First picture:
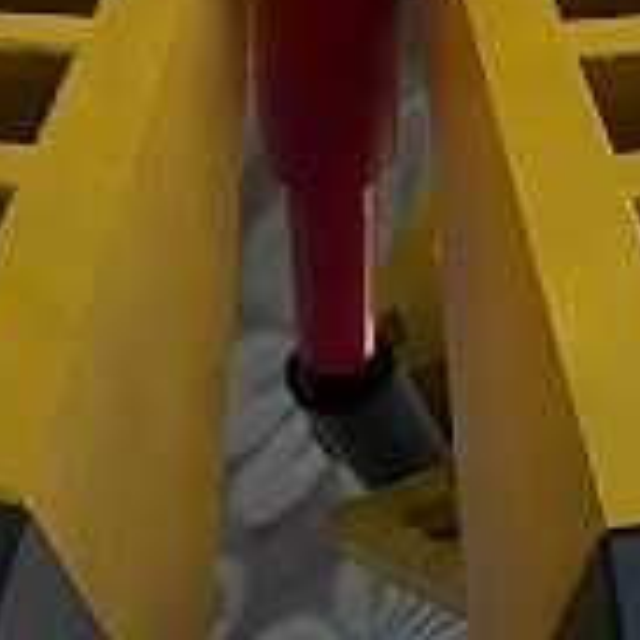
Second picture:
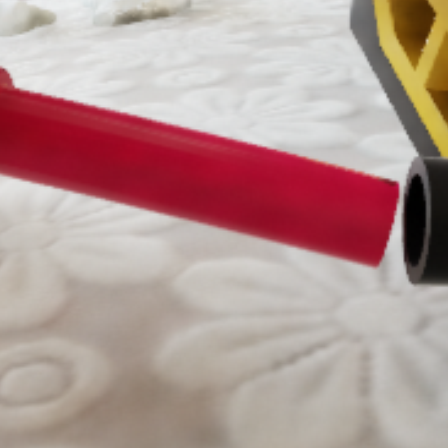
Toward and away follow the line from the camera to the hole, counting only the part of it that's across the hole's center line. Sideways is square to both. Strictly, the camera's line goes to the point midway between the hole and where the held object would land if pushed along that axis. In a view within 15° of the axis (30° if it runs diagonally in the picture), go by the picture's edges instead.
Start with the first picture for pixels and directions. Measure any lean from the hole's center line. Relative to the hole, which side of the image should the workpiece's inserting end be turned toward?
Right
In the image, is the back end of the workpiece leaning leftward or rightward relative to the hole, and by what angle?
Rightward, 12°
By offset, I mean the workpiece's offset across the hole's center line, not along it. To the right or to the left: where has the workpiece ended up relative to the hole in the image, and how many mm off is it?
To the right, 1.1 mm
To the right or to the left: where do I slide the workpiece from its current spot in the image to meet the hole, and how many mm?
To the left, 1.1 mm
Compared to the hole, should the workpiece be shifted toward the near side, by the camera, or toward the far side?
Toward the near side, 1.8 mm.
